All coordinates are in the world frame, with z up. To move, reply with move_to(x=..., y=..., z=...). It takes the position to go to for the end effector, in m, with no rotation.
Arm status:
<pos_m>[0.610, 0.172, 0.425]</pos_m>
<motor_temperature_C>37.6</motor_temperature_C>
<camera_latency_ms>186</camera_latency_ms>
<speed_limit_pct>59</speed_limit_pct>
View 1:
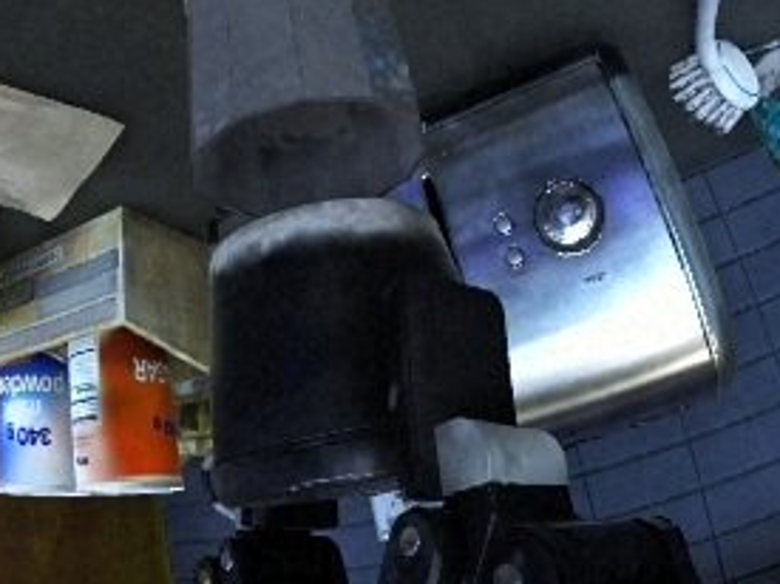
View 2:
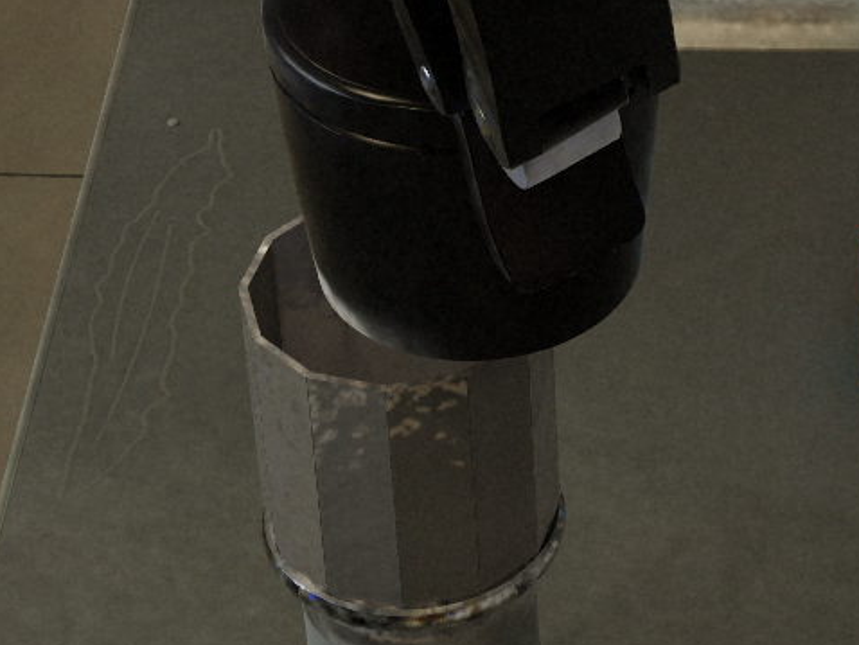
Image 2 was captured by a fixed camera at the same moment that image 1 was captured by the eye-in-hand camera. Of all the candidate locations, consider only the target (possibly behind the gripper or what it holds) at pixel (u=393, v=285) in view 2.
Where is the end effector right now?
[0.610, 0.172, 0.425]

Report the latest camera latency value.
186 ms

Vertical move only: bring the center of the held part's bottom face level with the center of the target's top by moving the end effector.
move_to(x=0.610, y=0.172, z=0.413)
